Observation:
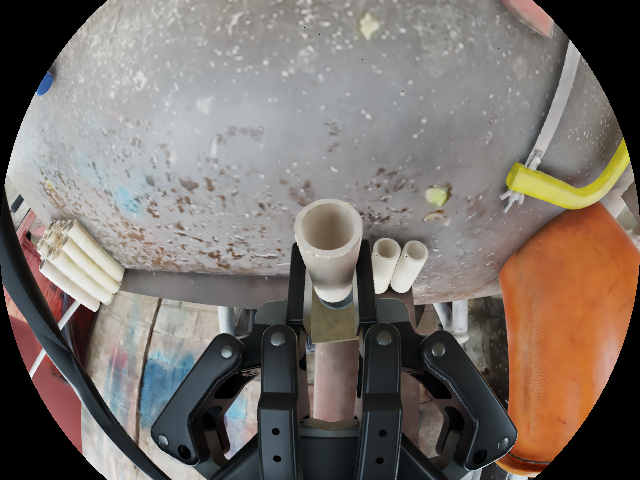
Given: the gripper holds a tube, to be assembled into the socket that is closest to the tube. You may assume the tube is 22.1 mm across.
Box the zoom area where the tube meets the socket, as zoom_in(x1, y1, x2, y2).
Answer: zoom_in(280, 200, 400, 320)
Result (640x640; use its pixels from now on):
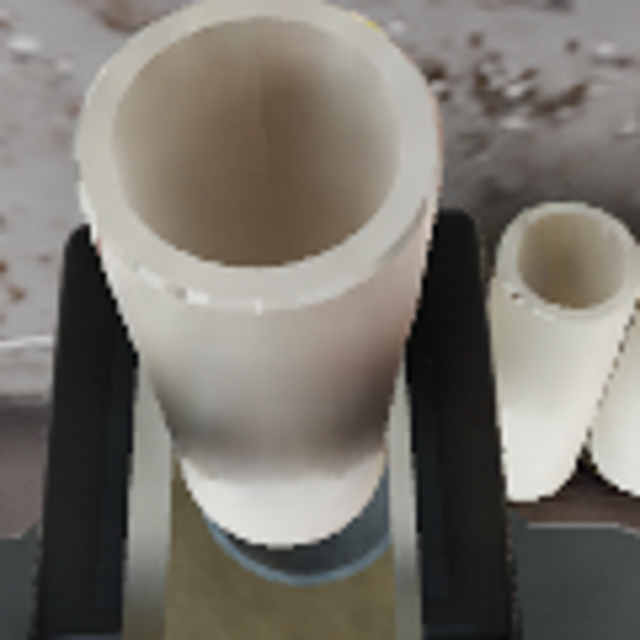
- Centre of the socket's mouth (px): (305, 475)
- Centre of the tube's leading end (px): (283, 447)
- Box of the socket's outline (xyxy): [205, 378, 406, 575]
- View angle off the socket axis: 9°
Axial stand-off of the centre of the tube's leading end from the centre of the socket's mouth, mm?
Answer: Can't tell exactly from nearly end-on: roughly 13 to 29 mm. A look from the side would help.
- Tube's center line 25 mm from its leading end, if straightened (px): (275, 395)
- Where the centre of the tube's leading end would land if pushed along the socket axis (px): (287, 480)
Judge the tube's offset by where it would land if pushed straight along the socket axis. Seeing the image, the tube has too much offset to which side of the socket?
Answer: The left
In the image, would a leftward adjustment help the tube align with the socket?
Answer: No
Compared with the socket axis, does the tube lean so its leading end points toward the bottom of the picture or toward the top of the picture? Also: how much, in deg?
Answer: 6° down
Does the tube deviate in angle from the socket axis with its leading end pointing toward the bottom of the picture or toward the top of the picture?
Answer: Down
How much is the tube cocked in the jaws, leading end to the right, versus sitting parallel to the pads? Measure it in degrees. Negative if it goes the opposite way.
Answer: 0
